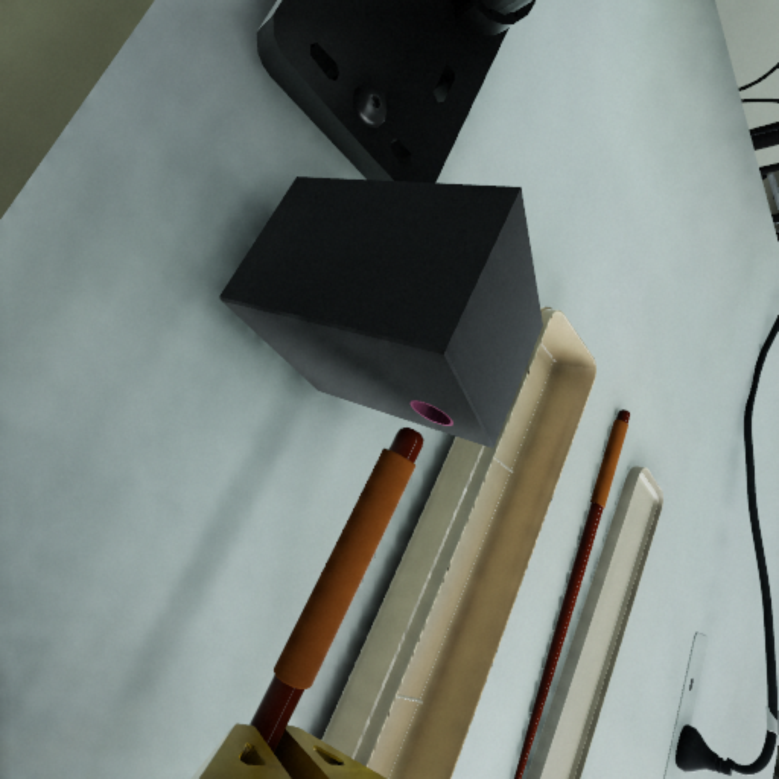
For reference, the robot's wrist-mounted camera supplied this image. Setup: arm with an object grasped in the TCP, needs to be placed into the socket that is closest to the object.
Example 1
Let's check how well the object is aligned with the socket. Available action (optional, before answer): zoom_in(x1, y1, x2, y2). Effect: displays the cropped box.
zoom_in(290, 330, 550, 590)
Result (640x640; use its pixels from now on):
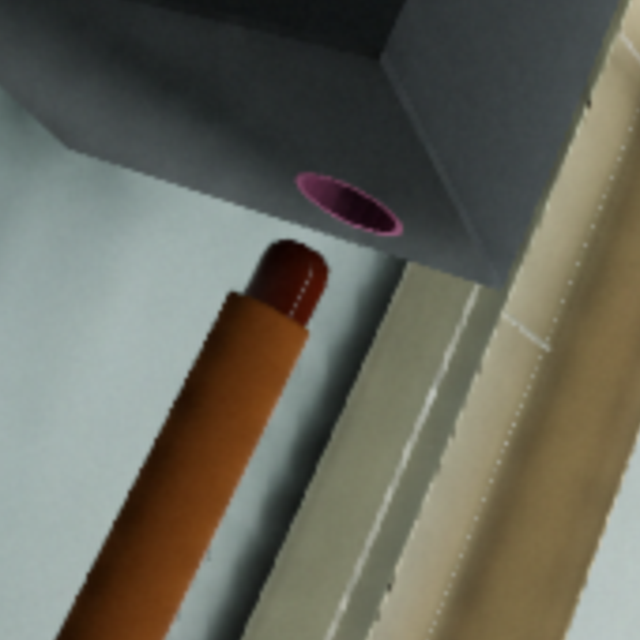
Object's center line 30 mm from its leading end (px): (164, 529)
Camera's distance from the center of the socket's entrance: 12.4 cm
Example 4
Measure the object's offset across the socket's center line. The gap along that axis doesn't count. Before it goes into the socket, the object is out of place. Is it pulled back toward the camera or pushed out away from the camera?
Pulled back
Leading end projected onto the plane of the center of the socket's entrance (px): (332, 189)
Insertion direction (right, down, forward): [0.42, -0.86, 0.28]
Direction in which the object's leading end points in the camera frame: [0.45, -0.85, 0.27]
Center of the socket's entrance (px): (348, 205)
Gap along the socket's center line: 6.7 mm
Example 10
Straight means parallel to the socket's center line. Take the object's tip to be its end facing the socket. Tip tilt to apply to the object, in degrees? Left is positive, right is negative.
+2°
